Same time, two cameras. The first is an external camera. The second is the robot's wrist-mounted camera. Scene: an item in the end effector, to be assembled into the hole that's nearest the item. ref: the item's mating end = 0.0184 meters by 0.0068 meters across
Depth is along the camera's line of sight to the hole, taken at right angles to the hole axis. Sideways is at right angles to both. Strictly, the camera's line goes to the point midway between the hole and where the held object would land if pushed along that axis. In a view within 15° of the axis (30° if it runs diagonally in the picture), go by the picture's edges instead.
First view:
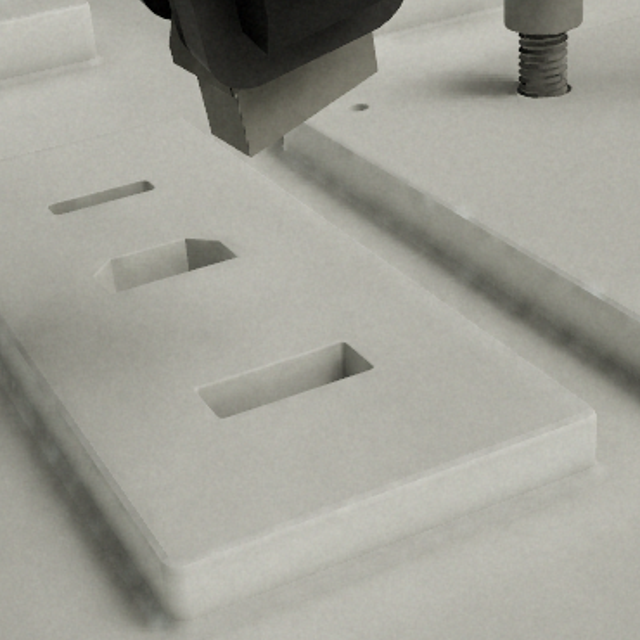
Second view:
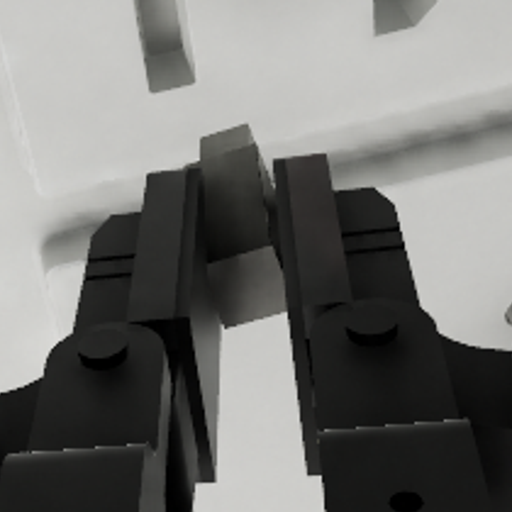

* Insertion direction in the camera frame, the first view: [0.11, 0.88, 0.46]
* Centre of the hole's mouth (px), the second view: [165, 37]
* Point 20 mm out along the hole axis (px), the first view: [269, 218]
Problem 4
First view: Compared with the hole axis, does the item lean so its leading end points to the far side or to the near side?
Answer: Far side
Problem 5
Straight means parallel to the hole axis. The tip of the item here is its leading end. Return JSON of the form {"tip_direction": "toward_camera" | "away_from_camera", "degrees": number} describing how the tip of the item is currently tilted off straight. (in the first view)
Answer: {"tip_direction": "away_from_camera", "degrees": 16.6}
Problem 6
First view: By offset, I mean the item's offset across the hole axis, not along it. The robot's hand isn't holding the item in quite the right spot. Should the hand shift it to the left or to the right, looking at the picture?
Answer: It should shift it to the left.
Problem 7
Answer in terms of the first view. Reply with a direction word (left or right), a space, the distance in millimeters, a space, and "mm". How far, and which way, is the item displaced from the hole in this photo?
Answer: right 4.0 mm
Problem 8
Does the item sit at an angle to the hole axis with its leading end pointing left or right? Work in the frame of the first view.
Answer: Right
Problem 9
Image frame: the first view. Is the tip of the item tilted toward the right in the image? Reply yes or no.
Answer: yes
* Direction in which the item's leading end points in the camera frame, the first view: [0.20, 0.70, 0.68]
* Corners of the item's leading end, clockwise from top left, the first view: [211, 133], [336, 50], [378, 70], [251, 157]
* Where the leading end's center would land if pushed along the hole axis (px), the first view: [315, 347]
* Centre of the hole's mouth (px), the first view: [284, 377]
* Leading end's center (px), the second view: [246, 186]
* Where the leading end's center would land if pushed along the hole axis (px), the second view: [196, 64]
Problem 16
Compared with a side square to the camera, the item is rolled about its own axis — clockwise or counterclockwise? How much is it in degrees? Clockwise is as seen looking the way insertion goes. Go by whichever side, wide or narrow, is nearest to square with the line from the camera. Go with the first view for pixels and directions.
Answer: Counterclockwise, 34.5°
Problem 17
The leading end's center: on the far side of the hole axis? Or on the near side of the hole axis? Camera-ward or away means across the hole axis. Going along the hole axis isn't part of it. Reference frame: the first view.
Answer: Far side
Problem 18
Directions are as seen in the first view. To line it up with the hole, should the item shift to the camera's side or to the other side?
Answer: the camera's side
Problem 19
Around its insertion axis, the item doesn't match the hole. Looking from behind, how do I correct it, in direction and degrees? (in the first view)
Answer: Clockwise by 12.2°
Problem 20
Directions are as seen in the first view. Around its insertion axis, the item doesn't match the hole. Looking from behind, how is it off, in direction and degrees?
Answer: Counter-clockwise by 12.2°
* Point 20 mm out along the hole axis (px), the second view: [195, 113]
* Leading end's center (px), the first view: [295, 102]
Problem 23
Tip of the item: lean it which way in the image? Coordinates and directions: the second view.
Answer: Left
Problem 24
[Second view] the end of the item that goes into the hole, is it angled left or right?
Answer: right
